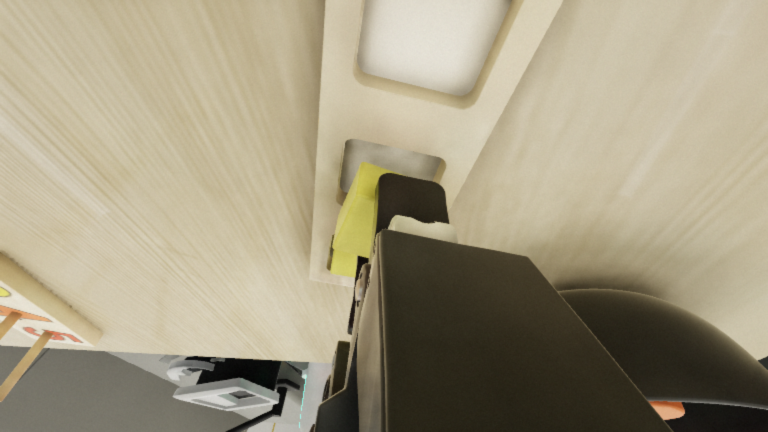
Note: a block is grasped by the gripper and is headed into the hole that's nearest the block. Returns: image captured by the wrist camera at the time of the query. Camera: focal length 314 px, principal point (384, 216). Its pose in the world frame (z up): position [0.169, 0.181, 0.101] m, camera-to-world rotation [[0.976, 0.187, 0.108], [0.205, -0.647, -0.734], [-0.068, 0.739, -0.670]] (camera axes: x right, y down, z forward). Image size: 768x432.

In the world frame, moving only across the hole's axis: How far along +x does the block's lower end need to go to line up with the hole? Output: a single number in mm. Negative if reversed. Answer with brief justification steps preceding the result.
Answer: Move right ≈ -0.3 mm, along [0.99, 0.15, 0.00]
Move to the far side ≈ -7.5 mm, along [0.15, -0.99, 0.00]
x: -0.3 × 0.99 + -7.5 × 0.15 = -1.4 mm
So: -1.4
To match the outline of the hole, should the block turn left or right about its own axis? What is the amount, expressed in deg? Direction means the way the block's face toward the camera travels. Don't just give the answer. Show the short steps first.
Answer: Across its leading end, its midline runs from (348, 189) to (421, 212)
Matched to the hole, that would run from (347, 194) to (424, 208)
So it's rolled about 10° right
So: Left, 10°
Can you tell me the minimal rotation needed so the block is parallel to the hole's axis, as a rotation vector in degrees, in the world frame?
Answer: [1, -1, 0]
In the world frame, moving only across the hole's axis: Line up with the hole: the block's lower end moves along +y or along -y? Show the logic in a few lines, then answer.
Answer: Move right ≈ -0.3 mm, along [0.99, 0.15, 0.00]
Move to the far side ≈ -7.5 mm, along [0.15, -0.99, 0.00]
y: -0.3 × 0.15 + -7.5 × -0.99 = 7.4 mm
So: +y
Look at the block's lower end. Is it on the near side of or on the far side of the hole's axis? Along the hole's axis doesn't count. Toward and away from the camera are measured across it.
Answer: Far side
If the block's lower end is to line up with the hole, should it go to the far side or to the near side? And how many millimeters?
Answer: Near side, 7.5 mm
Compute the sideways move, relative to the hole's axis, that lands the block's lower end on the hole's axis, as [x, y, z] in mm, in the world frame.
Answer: [-1.4, 7.4, 0.0]
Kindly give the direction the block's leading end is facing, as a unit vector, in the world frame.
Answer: [-0.02, -0.01, -1.00]
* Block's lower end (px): (386, 201)
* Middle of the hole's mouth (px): (387, 184)
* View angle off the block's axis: 45°
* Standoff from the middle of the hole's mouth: 1.4 mm
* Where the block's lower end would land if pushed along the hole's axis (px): (386, 198)
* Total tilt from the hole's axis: 1°
